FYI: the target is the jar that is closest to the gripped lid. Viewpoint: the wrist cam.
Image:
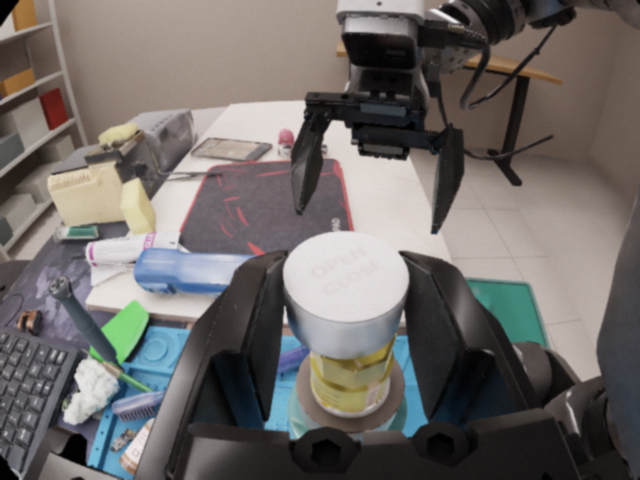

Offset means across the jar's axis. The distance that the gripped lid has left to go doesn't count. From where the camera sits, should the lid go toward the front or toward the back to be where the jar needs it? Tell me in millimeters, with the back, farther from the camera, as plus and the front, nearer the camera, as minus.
+4.0 mm
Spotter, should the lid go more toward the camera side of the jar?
No
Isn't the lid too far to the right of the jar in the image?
No
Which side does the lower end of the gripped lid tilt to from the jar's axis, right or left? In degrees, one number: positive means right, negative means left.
-1
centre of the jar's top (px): x=354, y=334
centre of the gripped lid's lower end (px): x=343, y=309
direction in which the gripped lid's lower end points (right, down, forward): [0.01, 0.77, 0.64]
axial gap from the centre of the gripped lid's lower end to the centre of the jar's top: 0.0190 m
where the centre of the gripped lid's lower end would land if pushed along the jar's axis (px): x=342, y=343
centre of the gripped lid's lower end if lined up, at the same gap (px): x=357, y=300
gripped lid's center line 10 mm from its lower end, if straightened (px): x=344, y=288
